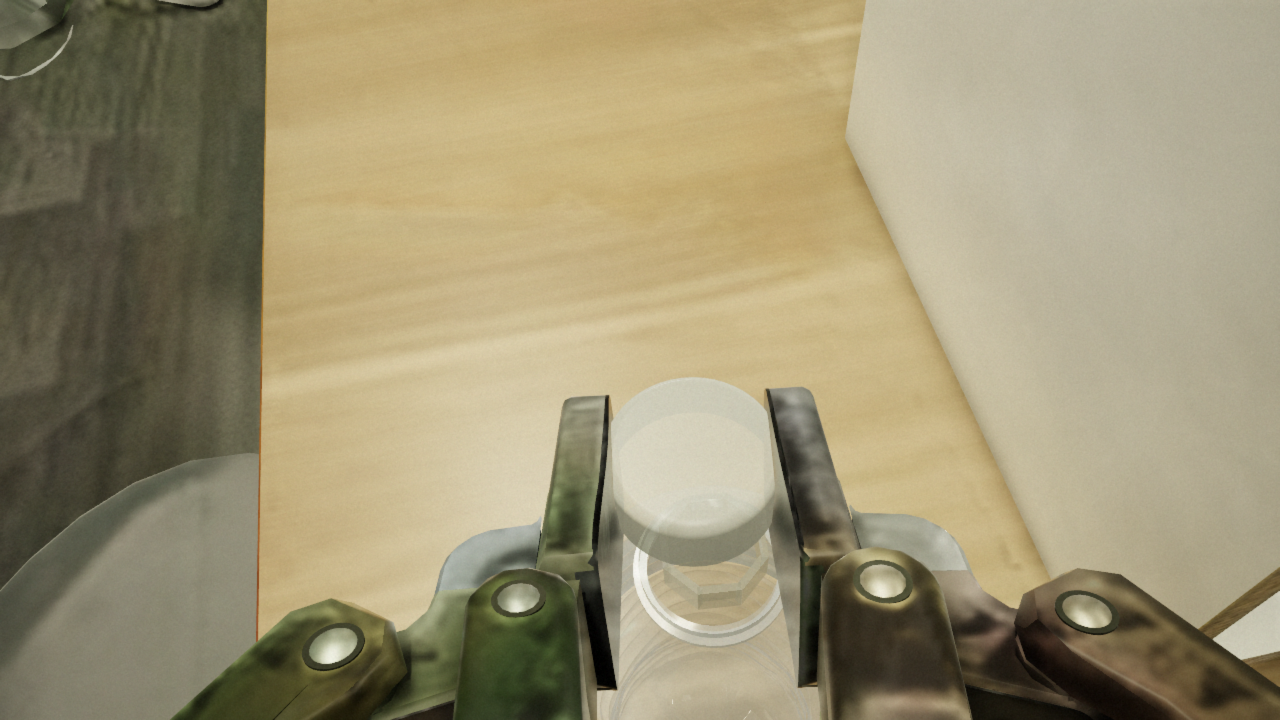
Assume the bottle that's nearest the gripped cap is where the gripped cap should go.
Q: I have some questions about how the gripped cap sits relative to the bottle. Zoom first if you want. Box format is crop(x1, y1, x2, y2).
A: crop(520, 380, 860, 720)
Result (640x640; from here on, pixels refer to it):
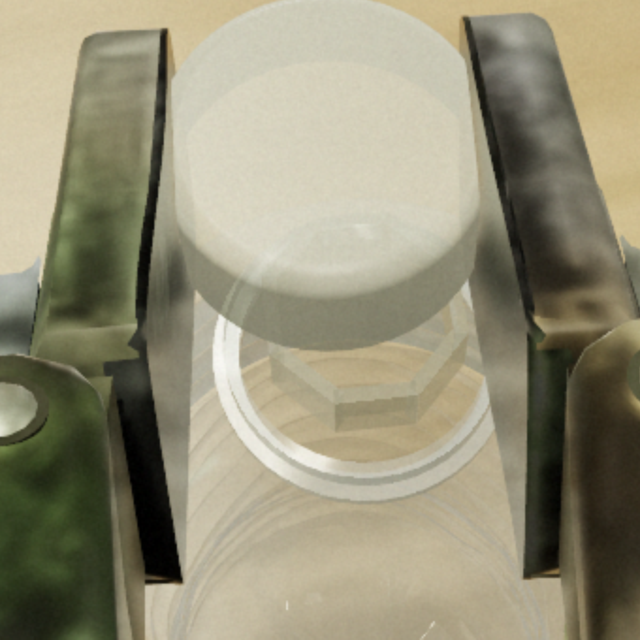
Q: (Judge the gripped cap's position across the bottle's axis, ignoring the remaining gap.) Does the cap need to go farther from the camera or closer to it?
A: Farther from the camera, by 5.0 mm.
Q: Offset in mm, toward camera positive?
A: 5.0 mm
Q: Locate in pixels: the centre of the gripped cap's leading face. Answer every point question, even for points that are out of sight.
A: [327, 199]
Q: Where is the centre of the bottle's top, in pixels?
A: [363, 304]
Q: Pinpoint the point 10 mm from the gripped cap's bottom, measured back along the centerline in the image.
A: [323, 137]
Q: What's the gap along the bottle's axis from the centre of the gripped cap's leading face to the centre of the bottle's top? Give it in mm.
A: 32.6 mm
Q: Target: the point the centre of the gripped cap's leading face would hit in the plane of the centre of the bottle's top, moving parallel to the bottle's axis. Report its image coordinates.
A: [331, 354]
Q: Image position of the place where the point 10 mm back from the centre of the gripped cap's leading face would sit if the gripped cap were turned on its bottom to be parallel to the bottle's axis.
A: [325, 138]
